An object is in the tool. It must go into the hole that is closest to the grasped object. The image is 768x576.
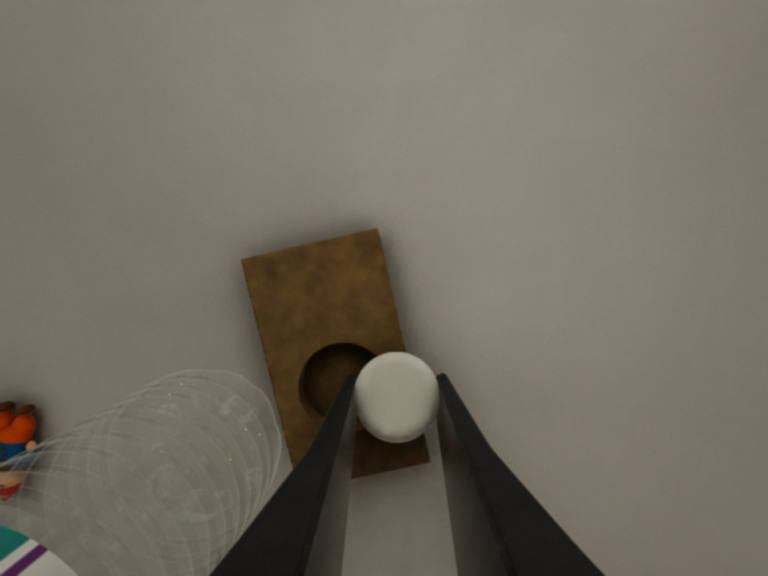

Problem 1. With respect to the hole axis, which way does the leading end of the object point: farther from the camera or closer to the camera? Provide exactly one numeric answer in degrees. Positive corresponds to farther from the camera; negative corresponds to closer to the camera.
27
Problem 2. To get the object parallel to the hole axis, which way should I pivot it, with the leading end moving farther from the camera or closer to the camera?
Closer
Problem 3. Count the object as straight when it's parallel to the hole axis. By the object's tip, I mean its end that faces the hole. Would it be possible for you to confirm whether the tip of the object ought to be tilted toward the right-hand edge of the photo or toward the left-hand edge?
It ought to be tilted toward the left-hand edge.
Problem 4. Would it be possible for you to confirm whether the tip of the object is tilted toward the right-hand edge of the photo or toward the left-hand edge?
It is tilted toward the right-hand edge.
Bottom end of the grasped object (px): [396, 397]
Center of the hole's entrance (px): [343, 388]
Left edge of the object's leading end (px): [355, 391]
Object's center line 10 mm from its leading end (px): [396, 394]
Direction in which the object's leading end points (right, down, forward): [0.01, 0.40, 0.92]
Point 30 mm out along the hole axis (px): [330, 423]
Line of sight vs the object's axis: 6°
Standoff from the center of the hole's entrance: 8.7 mm
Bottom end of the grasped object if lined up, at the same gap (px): [340, 396]
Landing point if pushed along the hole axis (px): [395, 389]
